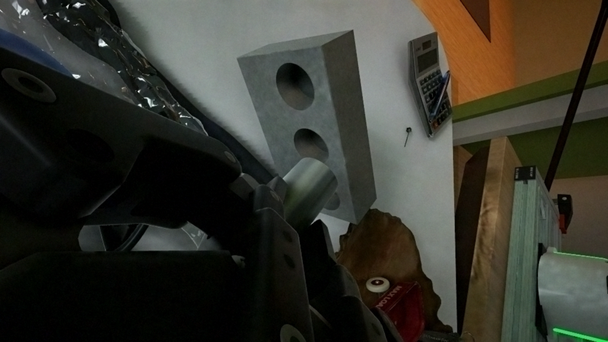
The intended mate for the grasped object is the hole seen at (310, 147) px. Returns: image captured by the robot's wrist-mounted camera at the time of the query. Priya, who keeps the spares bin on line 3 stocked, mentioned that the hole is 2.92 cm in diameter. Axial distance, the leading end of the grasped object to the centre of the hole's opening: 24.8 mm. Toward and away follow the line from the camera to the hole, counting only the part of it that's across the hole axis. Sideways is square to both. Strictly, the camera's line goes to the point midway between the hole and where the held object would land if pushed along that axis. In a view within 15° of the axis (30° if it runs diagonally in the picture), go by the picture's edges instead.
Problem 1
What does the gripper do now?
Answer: Swing the grasped object's tail end 4° up in the image and 5° towards the camera, pivoting on its leading end. Move the grasped object 15.9 mm up in the image and 18.3 mm away from the camera. Then guide it straight in.
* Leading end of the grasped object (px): (318, 175)
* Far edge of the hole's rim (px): (301, 157)
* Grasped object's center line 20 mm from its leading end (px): (297, 199)
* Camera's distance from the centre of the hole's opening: 18.8 cm
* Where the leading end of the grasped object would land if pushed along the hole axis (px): (341, 153)
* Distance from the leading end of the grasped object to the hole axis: 24.3 mm
